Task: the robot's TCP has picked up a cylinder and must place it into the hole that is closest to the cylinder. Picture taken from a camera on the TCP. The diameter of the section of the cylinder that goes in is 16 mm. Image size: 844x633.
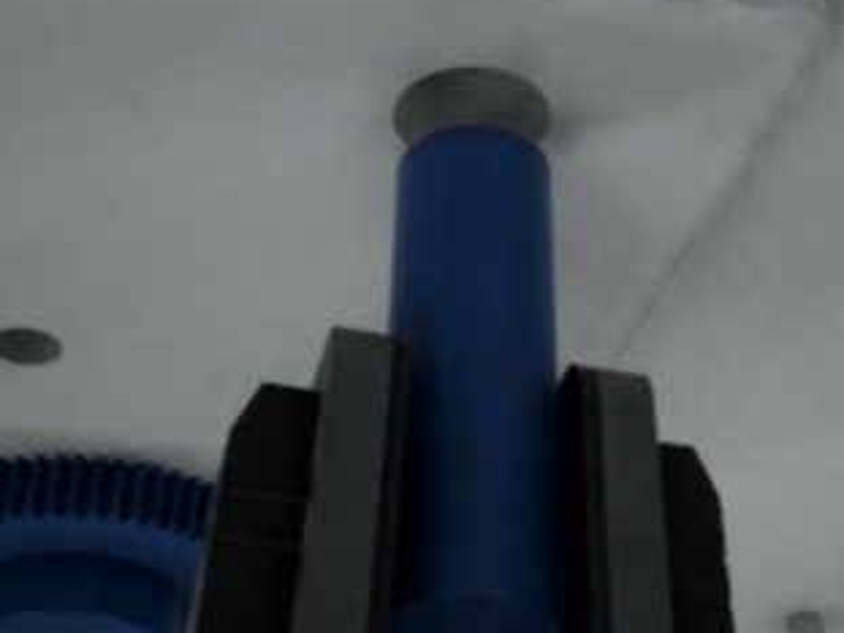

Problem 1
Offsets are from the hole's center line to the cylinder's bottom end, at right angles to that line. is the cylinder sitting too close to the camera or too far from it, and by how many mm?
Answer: too close to the camera, 1.8 mm
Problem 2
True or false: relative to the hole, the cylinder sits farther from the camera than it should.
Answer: False
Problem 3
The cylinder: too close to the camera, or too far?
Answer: Too close
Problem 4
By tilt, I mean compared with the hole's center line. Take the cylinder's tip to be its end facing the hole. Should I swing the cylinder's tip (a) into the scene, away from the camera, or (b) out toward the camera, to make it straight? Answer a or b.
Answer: b
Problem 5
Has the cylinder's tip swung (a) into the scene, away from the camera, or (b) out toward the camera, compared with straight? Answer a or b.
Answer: a
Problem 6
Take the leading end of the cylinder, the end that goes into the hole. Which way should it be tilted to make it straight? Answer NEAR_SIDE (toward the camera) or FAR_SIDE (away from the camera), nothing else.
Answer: NEAR_SIDE
